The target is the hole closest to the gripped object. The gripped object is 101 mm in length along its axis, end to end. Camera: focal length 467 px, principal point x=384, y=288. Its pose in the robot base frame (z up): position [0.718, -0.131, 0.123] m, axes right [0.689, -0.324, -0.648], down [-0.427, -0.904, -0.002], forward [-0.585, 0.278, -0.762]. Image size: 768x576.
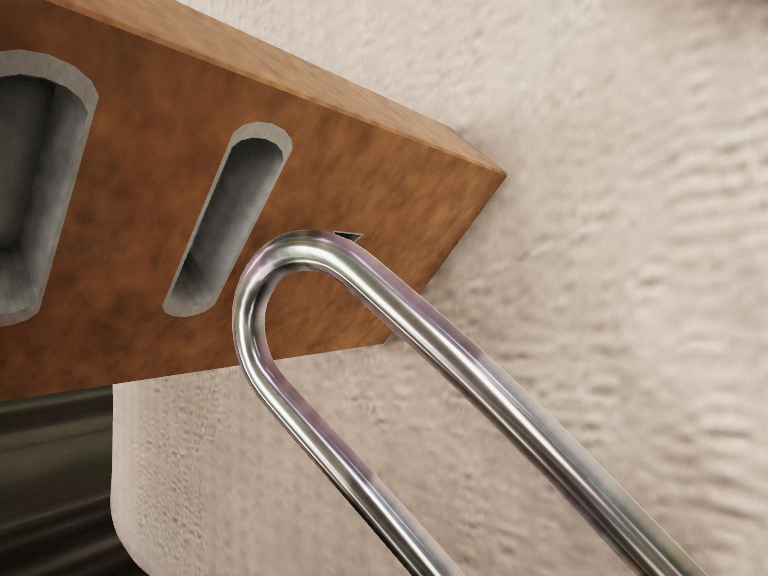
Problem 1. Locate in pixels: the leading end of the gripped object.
x=246, y=267

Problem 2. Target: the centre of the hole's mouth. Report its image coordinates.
x=224, y=231

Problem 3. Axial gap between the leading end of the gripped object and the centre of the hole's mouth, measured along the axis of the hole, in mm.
12.9 mm

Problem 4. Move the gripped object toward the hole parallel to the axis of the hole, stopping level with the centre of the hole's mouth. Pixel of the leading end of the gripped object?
x=213, y=215

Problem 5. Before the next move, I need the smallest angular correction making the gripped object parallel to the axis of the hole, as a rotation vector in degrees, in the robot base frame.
[-14, -6, 2]

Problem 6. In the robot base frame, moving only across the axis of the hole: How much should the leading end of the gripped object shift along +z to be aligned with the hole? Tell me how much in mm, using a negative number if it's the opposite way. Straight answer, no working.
-3.1

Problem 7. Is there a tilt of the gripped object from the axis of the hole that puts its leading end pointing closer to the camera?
Yes

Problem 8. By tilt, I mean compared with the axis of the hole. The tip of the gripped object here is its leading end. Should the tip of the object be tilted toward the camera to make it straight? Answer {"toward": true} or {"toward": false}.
{"toward": false}

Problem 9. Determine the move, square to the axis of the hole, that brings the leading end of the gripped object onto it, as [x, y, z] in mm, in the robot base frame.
[-2.6, -1.1, -3.1]

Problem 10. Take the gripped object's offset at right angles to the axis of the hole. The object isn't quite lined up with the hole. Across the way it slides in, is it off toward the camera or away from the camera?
toward

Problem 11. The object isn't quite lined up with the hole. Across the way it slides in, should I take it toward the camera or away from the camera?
away

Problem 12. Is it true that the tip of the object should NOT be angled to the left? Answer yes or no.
yes

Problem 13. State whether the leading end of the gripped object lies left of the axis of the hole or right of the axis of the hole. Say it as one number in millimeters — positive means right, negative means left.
-0.1
